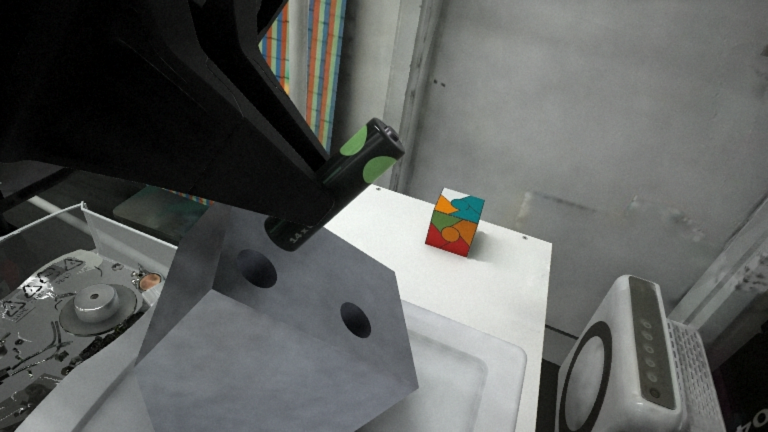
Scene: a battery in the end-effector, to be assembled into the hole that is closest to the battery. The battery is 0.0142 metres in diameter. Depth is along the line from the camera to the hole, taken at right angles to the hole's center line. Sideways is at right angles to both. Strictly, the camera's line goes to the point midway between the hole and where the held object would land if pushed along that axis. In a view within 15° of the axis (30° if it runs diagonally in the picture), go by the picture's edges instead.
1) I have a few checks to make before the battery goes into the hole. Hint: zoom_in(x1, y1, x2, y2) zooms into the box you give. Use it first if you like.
zoom_in(170, 80, 420, 330)
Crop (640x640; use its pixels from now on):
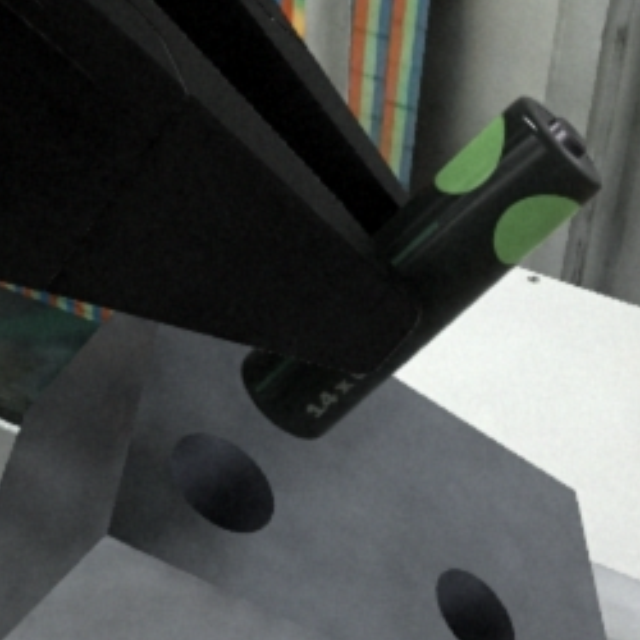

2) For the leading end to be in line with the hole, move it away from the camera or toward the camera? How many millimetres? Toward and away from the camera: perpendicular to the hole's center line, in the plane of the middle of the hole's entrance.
toward, 9.5 mm

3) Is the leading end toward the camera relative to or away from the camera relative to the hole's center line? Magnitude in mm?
away, 9.5 mm

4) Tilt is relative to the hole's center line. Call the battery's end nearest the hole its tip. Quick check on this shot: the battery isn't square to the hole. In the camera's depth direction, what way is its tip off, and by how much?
Toward the camera, 2°

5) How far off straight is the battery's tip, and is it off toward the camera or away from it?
2°, toward the camera

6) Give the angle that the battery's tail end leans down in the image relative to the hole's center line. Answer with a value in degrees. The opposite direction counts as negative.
2

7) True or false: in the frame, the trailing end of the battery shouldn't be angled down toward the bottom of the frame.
True

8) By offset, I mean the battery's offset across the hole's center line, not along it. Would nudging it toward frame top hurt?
Yes

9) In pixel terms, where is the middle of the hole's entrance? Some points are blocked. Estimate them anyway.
(223, 482)

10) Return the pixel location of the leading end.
(282, 398)

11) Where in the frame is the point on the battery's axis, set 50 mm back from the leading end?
(568, 136)

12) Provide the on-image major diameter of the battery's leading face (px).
112 px

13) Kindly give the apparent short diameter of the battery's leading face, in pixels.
56 px

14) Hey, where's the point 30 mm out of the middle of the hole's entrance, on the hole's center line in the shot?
(379, 328)

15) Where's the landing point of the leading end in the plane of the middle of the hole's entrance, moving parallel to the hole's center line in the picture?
(243, 437)
